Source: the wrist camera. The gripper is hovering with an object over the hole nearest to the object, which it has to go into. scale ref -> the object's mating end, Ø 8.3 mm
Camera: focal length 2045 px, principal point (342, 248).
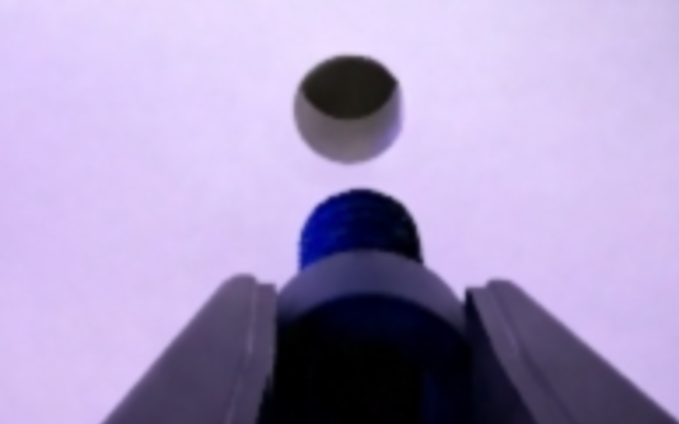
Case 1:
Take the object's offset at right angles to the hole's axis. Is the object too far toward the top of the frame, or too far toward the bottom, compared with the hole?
Too far toward the bottom

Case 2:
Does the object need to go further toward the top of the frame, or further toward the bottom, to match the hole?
Further toward the top

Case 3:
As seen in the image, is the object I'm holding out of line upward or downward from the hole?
downward
